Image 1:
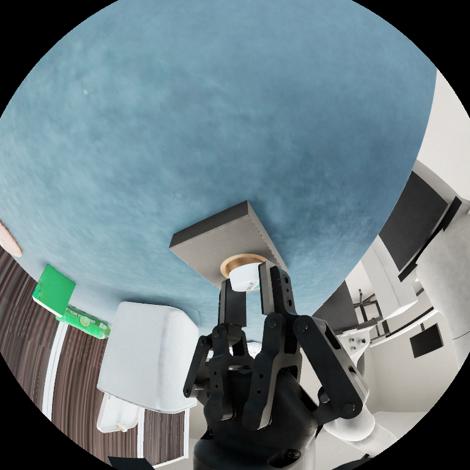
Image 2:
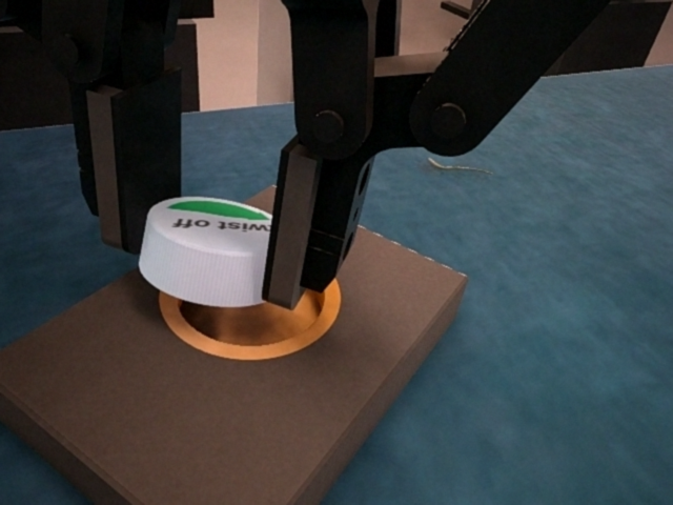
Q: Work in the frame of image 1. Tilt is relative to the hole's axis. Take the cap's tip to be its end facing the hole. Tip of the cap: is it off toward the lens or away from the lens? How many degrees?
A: Toward the lens, 14.8°

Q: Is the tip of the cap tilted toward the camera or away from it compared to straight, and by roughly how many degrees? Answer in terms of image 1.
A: Toward the camera, 14.8°

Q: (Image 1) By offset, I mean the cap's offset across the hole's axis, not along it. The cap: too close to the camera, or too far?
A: Too close

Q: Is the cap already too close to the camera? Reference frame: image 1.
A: Yes

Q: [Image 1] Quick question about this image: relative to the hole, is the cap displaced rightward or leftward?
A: It's displaced rightward.

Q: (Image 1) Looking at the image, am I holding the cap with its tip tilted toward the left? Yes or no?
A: Yes

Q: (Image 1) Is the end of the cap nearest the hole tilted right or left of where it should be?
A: left
